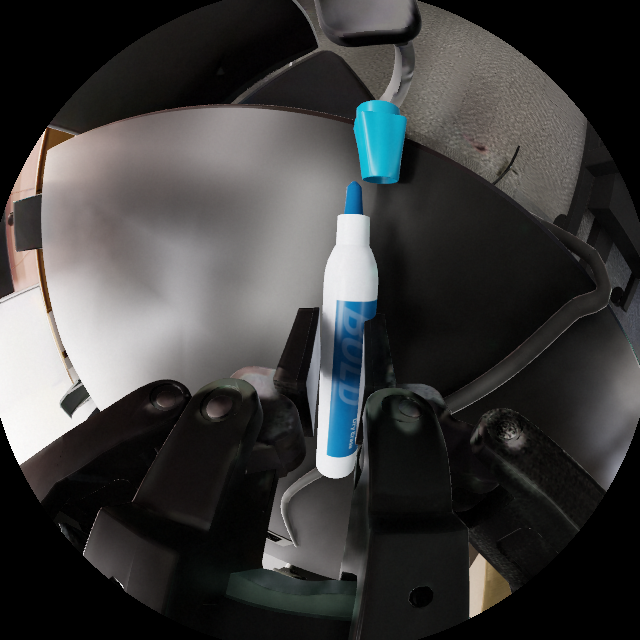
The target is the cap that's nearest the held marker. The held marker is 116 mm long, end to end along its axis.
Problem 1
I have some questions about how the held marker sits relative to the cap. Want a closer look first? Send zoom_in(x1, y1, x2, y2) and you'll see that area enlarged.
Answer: zoom_in(280, 130, 450, 300)
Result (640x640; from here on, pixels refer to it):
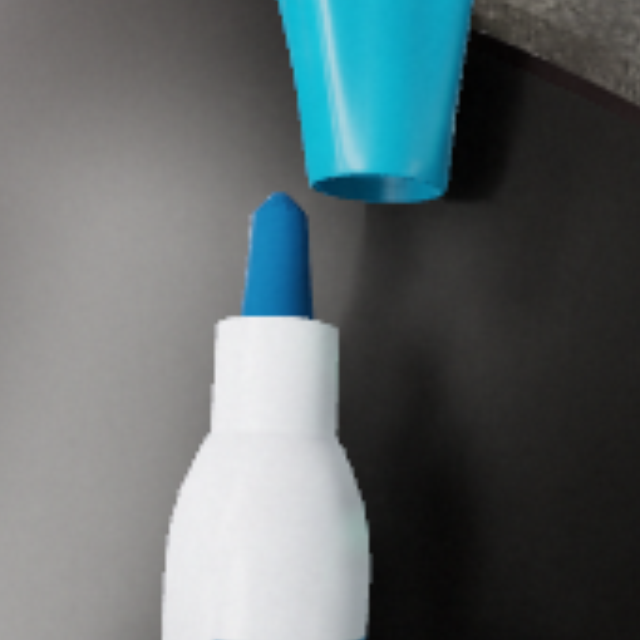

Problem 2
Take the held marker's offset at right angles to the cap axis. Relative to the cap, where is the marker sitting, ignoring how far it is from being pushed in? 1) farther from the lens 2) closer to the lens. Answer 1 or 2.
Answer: 2

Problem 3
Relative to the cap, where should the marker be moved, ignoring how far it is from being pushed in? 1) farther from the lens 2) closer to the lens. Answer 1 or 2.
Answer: 1
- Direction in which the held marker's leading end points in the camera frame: [0.03, -0.96, -0.26]
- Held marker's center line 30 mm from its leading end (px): (269, 539)
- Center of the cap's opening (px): (377, 189)
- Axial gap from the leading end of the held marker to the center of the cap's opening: 2.0 mm

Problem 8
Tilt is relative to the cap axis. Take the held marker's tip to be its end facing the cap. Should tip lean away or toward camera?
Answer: toward

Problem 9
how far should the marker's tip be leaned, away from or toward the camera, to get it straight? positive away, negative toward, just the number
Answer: -7°
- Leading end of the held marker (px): (280, 195)
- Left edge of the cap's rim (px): (316, 186)
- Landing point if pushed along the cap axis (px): (280, 174)

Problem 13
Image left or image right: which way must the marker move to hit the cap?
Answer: Image right

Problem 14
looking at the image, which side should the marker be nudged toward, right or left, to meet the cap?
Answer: right
